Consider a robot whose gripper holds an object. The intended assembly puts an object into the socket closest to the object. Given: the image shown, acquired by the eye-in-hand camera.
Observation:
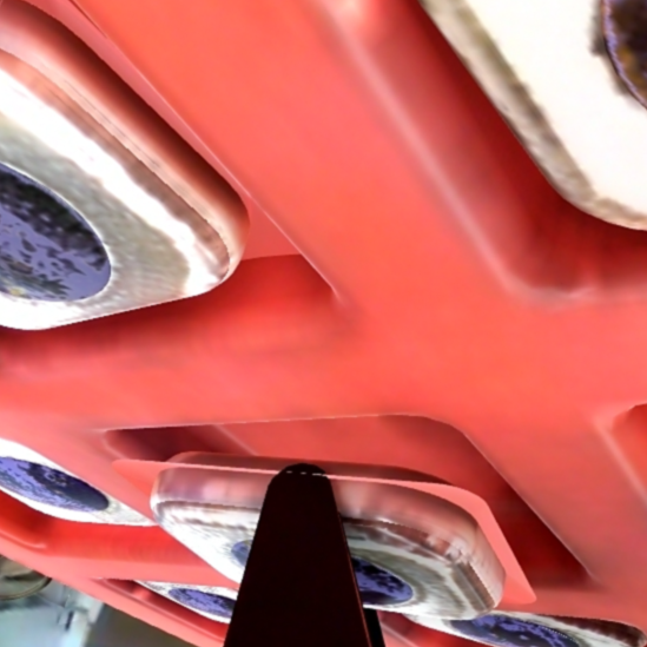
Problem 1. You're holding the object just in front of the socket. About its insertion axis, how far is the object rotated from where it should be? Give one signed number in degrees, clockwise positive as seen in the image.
+11.0°
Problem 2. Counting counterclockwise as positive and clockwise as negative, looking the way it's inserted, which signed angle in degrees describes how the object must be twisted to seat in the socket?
11.0°
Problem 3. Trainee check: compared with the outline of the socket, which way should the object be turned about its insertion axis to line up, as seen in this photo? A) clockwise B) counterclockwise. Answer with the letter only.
B
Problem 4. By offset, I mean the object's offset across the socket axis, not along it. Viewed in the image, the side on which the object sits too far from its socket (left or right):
Left
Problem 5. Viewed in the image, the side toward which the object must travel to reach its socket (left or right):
Right
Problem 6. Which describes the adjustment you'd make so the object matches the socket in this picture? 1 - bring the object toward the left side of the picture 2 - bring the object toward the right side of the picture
2
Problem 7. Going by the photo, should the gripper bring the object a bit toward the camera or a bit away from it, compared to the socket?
A bit away from the camera, 3.5 mm.
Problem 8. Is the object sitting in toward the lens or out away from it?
in
